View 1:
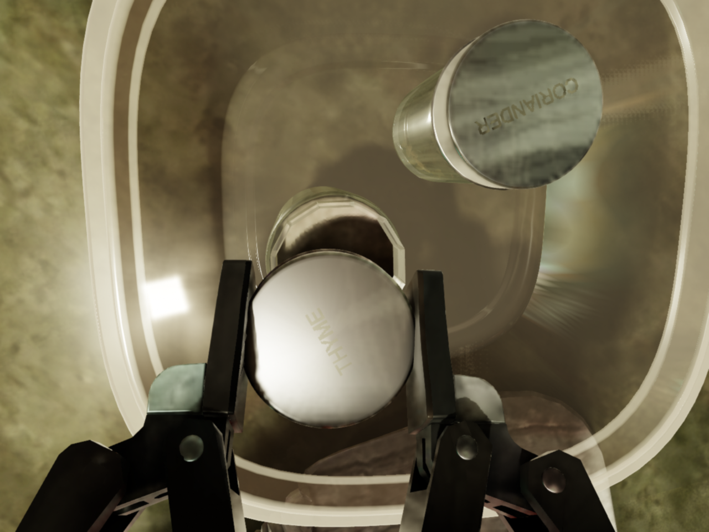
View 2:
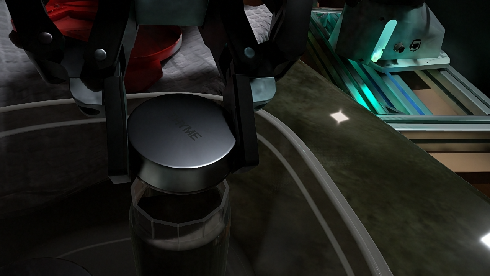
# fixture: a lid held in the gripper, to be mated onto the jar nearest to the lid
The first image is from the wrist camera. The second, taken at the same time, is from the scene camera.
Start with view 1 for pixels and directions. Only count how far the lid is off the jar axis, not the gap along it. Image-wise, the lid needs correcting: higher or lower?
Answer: Higher
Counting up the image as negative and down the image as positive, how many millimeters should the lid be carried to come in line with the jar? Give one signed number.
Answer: -16 mm
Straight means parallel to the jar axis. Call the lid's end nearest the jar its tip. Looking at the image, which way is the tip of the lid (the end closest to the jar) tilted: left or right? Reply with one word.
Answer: right
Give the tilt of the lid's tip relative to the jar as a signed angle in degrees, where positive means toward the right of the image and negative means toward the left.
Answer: +2°
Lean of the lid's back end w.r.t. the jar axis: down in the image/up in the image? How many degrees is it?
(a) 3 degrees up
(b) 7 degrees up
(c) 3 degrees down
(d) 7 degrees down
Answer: b
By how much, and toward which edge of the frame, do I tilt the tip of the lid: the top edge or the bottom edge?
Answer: 7° toward the top edge
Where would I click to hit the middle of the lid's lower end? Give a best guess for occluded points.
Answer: (328, 331)
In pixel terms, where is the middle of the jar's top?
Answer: (338, 270)
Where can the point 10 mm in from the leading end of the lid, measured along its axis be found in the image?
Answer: (329, 338)
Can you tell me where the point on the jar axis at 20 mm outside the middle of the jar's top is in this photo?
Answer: (345, 285)
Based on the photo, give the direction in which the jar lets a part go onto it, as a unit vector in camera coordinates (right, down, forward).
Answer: [-0.11, -0.17, 0.98]
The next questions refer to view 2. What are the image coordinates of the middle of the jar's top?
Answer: (180, 187)
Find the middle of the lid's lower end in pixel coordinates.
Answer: (182, 151)
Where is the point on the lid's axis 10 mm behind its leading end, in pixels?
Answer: (183, 134)
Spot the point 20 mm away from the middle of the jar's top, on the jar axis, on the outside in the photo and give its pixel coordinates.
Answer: (180, 147)
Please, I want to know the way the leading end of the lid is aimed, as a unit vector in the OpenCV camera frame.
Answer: [-0.16, 0.71, 0.69]
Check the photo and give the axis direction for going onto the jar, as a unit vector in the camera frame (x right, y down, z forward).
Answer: [-0.09, 0.79, 0.61]
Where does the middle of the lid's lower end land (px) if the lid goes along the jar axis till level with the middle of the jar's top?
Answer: (182, 159)
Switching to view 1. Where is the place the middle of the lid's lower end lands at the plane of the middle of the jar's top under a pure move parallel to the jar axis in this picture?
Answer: (327, 327)
